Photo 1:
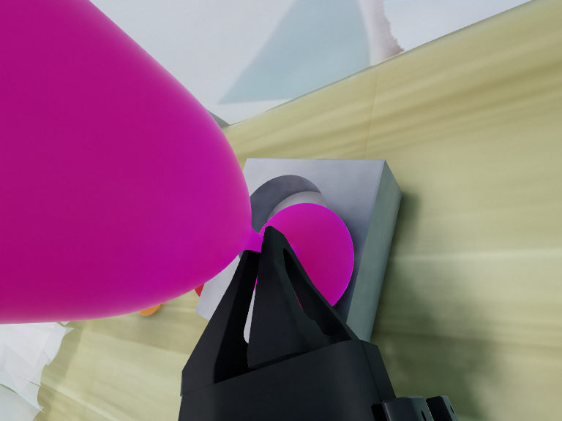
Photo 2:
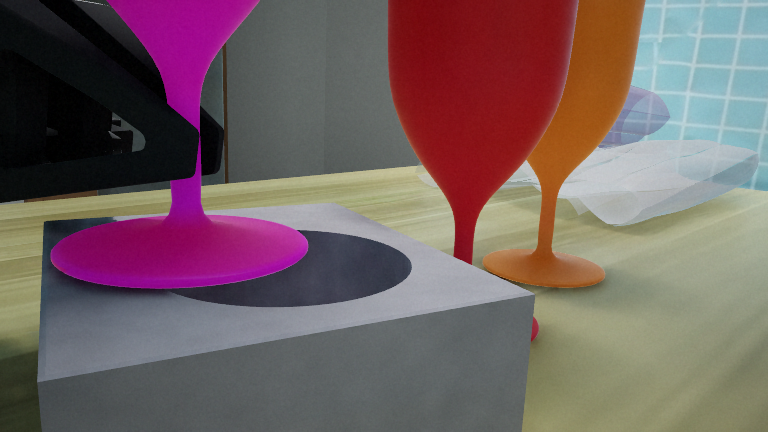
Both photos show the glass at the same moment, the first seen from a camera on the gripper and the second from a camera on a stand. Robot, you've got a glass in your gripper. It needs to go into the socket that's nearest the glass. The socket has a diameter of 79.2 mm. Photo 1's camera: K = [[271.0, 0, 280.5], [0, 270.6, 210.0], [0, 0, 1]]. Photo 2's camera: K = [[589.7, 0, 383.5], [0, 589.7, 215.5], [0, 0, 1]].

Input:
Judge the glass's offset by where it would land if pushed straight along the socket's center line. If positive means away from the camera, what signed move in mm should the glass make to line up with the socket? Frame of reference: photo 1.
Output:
+28 mm
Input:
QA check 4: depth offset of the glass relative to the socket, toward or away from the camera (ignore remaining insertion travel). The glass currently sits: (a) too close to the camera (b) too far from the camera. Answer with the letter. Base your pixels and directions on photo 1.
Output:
a
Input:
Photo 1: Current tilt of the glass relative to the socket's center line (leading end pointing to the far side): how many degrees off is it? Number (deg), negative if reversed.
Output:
0
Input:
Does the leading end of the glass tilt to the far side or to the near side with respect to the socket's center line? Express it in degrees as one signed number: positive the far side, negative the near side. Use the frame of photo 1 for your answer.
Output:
0
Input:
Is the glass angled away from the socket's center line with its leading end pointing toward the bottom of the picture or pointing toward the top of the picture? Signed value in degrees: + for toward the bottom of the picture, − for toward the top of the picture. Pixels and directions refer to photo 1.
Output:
0
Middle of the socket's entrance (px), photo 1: [276, 224]
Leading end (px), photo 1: [297, 258]
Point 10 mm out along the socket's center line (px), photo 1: [268, 221]
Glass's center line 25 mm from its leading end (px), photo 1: [276, 250]
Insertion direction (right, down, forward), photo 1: [0.54, 0.32, 0.78]
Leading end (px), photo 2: [187, 248]
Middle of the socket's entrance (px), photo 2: [284, 260]
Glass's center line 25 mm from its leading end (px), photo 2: [185, 170]
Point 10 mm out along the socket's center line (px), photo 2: [284, 229]
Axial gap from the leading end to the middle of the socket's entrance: 1 mm
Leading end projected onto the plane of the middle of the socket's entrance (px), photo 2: [187, 252]
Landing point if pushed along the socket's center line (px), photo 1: [298, 258]
